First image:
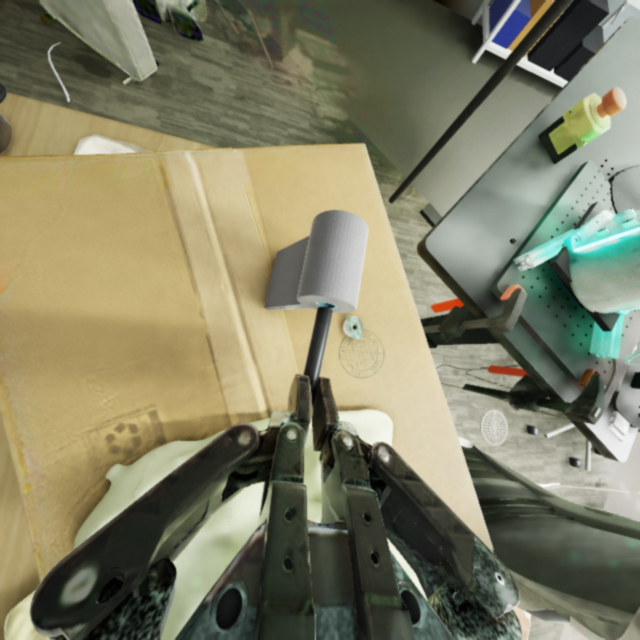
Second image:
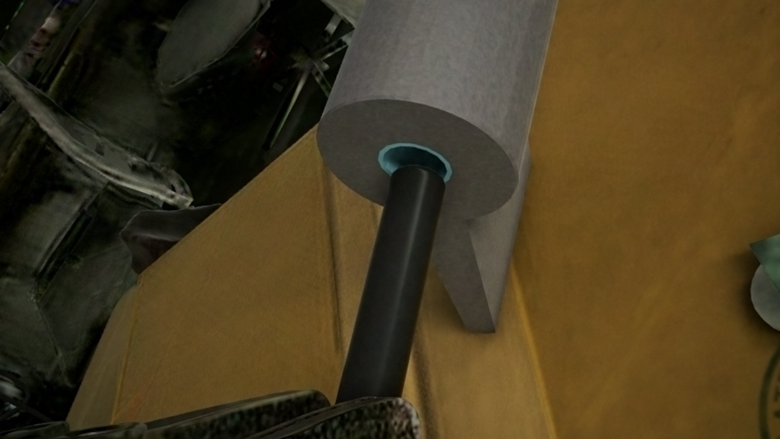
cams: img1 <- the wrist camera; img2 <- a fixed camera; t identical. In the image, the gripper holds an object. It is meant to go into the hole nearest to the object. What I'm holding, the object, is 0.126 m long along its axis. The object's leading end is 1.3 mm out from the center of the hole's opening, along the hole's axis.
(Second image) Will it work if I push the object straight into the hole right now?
Not yet. Tilt the object's back end 3° to the left and 3° nearer to the camera, pivoting on its leading end. Shift the object 1 mm to the left and 1 mm nearer to the camera. Then push it straight in.
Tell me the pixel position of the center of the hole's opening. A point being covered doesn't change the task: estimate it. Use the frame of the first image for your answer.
[326, 305]
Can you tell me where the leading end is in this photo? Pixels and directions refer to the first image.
[325, 307]
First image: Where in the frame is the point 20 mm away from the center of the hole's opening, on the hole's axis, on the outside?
[320, 334]
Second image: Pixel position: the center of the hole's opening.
[414, 165]
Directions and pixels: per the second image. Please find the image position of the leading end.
[419, 175]
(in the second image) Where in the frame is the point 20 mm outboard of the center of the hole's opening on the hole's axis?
[387, 255]
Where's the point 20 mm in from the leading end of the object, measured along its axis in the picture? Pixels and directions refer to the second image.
[398, 269]
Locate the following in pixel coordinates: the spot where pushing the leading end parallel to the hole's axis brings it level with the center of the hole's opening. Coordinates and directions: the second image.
[421, 169]
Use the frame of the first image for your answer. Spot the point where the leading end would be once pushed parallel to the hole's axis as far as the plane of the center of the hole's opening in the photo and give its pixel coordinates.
[326, 305]
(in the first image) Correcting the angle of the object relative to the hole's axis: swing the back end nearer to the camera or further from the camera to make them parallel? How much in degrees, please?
nearer, 4°
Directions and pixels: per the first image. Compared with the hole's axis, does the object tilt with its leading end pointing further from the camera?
no
